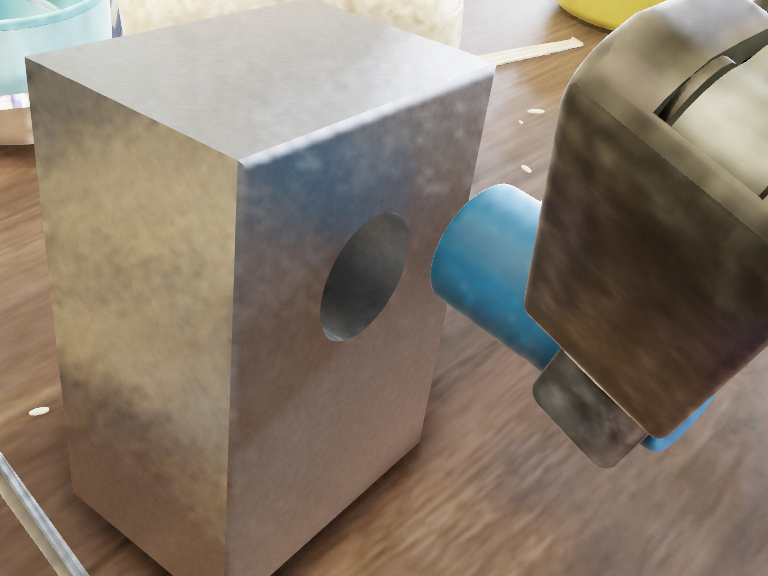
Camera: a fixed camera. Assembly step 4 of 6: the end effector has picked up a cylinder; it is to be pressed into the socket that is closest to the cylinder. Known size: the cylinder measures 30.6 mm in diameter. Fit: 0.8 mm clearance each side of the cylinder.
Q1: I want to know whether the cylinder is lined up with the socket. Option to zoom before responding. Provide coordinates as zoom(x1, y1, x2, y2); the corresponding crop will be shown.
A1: zoom(170, 0, 640, 470)
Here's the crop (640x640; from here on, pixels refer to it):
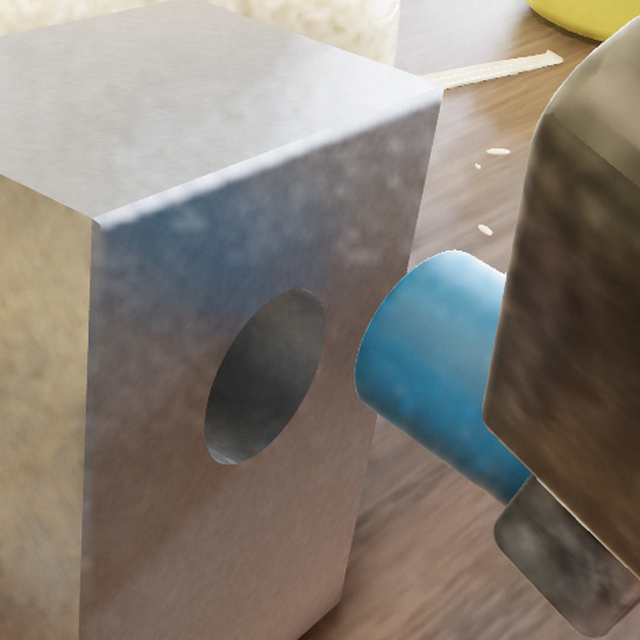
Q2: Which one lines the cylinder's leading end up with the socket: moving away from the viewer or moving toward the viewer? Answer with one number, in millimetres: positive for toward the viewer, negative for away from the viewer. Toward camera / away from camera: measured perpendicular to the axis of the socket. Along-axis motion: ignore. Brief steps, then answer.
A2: Leading end at [415, 329], socket at [267, 378]
Gap along the axis ≈ 15.1 mm
Pushed straight in, it lands at [342, 295]
Its miss has a component of 30.6 px away from the viewer
Scale that way ≈ 2.67 px/mm
Offset = 30.6 / 2.67 = 11.5 mm
=> 11.5
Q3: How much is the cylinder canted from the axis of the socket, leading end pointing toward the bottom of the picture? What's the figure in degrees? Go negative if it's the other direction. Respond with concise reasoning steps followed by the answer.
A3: Leading end at [415, 329]
10 mm back along its center line: [460, 359]
If it were straight, that would be at [466, 352]
The difference has a component of 8.5 px toward the bottom of the picture
At about 6.1 px/mm, that's 8.5 / 6.1 = 1.4 mm
Its back end leans asin(1.4 / 10) = 8° that way, so its leading end points toward the top of the picture
=> -8
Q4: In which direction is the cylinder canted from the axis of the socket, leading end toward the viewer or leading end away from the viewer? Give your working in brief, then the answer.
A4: Leading end at [415, 329]
10 mm back along its center line: [460, 359]
If it were straight, that would be at [466, 352]
The difference has a component of 2.0 px toward the viewer
At about 2.08 px/mm, that's 2.0 / 2.08 = 1.0 mm
Its back end leans asin(1.0 / 10) = 6° that way, so its leading end points away from the viewer
=> Away
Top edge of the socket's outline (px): [310, 291]
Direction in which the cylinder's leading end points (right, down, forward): [-0.68, -0.52, 0.52]
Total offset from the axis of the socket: 21.6 mm
